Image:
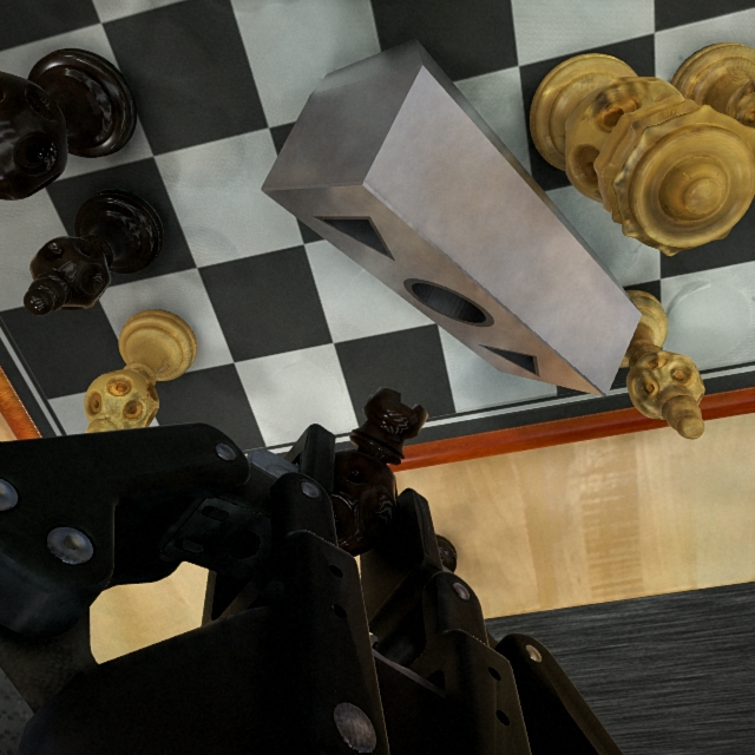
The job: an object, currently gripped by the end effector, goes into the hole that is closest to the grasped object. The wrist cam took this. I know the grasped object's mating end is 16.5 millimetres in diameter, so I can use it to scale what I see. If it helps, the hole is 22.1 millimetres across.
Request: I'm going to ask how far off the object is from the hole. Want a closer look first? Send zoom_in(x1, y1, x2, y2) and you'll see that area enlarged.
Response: zoom_in(210, 230, 550, 570)
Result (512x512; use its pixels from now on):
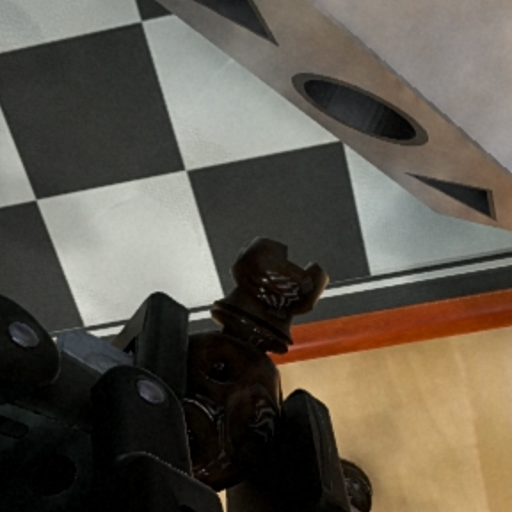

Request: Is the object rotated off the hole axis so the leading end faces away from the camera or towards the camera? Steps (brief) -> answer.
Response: If it were straight, the object would be seen about 84° from end-on
It's seen about 75° from end-on
Its rear end leans 84 - 75 = 9° towards the camera, so its leading end points away from the camera
Answer: Away

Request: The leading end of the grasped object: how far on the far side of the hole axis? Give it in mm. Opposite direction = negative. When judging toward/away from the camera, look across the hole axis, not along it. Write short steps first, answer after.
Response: Leading end at [288, 257], hole at [358, 110]
Gap along the axis ≈ 29.5 mm
Pushed straight in, it lands at [357, 111]
Its miss has a component of 0.8 px away from the camera
Scale that way ≈ 1.51 px/mm
Offset = 0.8 / 1.51 = 0.5 mm
Answer: +0.5

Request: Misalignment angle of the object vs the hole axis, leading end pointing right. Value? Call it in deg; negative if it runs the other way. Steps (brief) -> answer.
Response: Leading end at [288, 257]
30 mm back along its center line: [210, 410]
If it were straight, that would be at [214, 413]
The difference has a component of 4.9 px left
At about 5.86 px/mm, that's 4.9 / 5.86 = 0.8 mm
Its rear end leans asin(0.8 / 30) = 2° that way, so its leading end points right
Answer: +2

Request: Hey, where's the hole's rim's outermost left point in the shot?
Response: [303, 84]

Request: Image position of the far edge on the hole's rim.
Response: [352, 125]

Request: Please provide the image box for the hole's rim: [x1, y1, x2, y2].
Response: [303, 79, 416, 140]

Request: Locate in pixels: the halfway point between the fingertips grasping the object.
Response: [209, 390]

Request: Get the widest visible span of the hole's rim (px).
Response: 123 px

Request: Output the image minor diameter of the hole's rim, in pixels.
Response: 33 px

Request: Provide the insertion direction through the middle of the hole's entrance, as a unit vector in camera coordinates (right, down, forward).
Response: [0.43, -0.89, 0.13]
